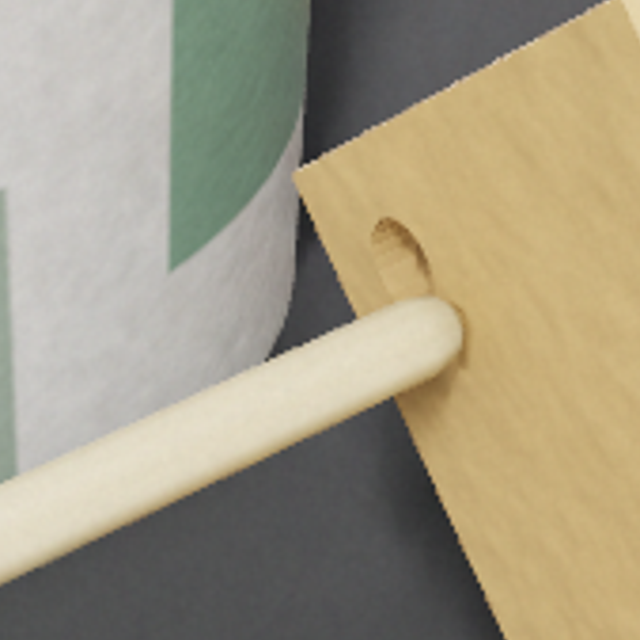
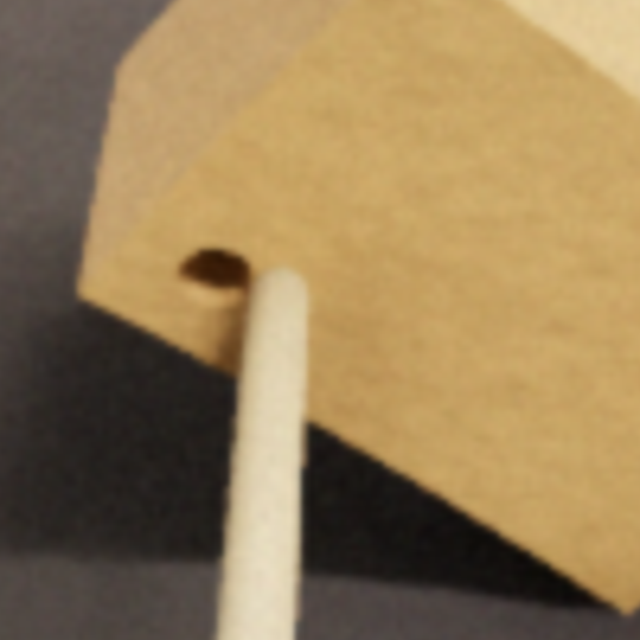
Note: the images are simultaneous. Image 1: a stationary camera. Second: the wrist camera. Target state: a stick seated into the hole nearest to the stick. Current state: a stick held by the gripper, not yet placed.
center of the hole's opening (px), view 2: (215, 277)
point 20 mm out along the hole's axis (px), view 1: (40, 429)
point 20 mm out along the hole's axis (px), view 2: (197, 473)
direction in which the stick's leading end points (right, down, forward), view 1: [0.86, -0.37, 0.36]
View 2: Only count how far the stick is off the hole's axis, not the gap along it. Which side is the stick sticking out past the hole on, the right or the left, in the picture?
right
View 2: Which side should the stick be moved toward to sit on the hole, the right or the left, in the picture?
left
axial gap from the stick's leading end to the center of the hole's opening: 0.3 mm
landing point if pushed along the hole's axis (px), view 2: (279, 278)
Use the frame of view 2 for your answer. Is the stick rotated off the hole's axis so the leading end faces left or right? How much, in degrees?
1° right
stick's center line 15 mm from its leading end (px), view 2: (269, 429)
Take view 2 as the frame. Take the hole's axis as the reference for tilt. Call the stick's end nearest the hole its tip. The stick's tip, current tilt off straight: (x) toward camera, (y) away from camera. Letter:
x
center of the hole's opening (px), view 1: (403, 266)
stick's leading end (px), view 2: (279, 280)
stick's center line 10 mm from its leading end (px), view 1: (268, 408)
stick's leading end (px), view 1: (450, 322)
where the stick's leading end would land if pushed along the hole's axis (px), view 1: (455, 320)
